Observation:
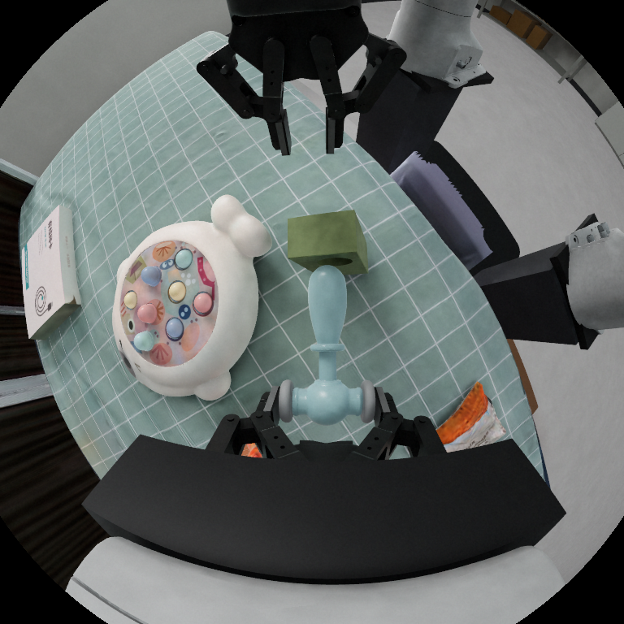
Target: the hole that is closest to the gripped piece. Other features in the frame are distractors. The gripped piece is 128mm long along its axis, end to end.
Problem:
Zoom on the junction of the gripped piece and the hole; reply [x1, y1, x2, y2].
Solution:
[230, 220, 420, 410]
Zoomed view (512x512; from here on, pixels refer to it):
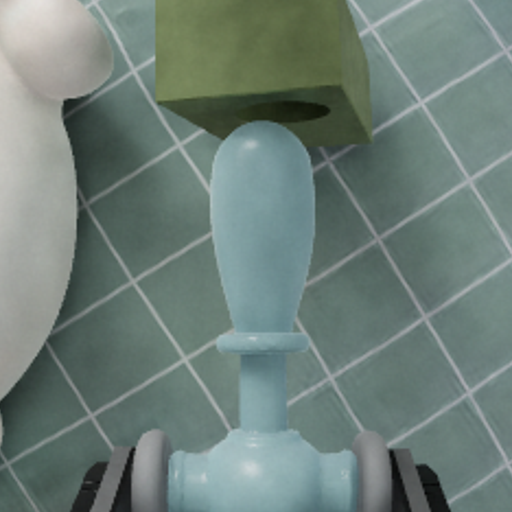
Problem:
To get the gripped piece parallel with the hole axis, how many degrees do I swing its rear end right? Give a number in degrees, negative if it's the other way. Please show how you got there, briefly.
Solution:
Leading end at (261, 123)
50 mm back along its center line: (261, 287)
If it were straight, that would be at (265, 287)
The difference has a component of 3.4 px left
At about 3.38 px/mm, that's 3.4 / 3.38 = 1.0 mm
Its rear end leans asin(1.0 / 50) = 1° that way, so its leading end points right
=> 1
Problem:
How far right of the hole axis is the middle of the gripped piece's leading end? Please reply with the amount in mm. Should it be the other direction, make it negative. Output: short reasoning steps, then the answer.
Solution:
Leading end at (261, 123), hole at (281, 113)
Gap along the axis ≈ 4.6 mm
Pushed straight in, it lands at (260, 108)
Its miss has a component of 20.8 px left
Scale that way ≈ 3.21 px/mm
Offset = 20.8 / 3.21 = 6.5 mm
=> -6.5
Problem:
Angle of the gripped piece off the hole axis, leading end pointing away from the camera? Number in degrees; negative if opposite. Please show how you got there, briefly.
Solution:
If it were straight, the gripped piece would be seen about 78° from end-on
It's seen about 71° from end-on
Its rear end leans 78 - 71 = 7° towards the camera, so its leading end points away from the camera
=> 7
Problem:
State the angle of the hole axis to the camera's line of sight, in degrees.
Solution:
77°
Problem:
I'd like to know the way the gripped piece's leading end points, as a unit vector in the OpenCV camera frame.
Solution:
[0.01, -0.99, 0.14]
